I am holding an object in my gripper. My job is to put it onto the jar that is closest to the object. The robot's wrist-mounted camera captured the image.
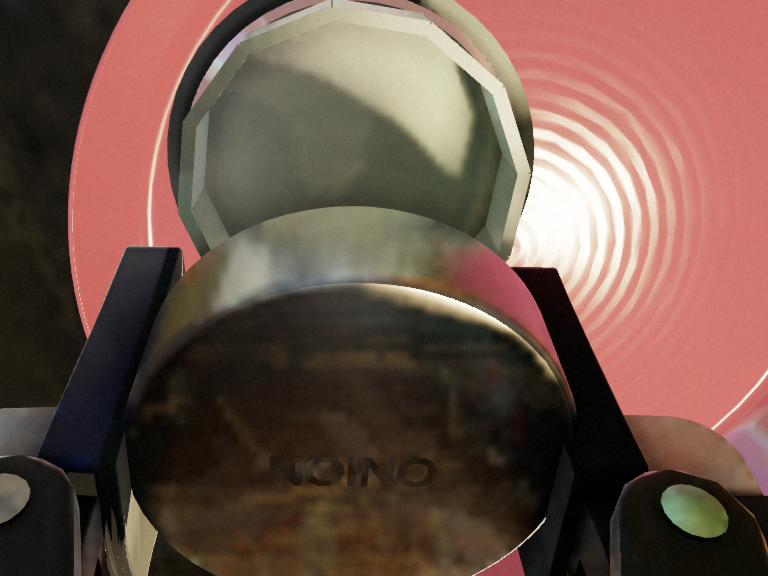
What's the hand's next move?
Tilt the object's back end 8° toward the viewer, pivoting on its leading end. Shift the object 1.0 mm to the right and 19.4 mm toward the viewer. Then guide it straight on.

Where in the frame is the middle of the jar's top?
(354, 193)

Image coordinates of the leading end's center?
(351, 383)

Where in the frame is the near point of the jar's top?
(349, 6)

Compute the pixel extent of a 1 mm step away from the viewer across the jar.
9.0

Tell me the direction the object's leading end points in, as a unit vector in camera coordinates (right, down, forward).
[-0.05, -0.55, 0.84]

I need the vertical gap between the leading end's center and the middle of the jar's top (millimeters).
6.6

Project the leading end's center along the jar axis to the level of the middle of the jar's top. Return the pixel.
(350, 353)
